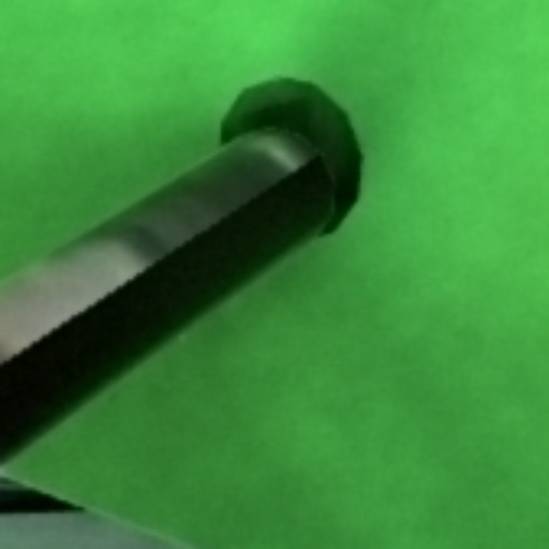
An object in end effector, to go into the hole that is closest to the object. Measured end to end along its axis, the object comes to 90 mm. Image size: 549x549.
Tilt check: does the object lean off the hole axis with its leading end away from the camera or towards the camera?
Away
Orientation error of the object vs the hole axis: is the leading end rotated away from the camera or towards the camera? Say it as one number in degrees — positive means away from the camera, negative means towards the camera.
4
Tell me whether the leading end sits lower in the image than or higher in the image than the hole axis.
Lower
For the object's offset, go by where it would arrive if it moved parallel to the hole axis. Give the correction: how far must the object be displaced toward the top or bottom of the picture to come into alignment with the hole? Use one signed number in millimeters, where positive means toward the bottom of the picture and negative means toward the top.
-1.6 mm
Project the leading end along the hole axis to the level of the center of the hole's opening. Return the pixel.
[296, 177]
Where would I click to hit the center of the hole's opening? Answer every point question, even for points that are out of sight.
[288, 159]
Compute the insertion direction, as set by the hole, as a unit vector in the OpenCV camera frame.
[0.60, -0.05, 0.80]
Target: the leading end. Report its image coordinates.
[288, 180]
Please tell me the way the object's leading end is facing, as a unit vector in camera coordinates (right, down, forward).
[0.50, -0.16, 0.85]
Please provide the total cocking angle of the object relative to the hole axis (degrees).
9
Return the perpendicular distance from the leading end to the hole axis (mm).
1.6
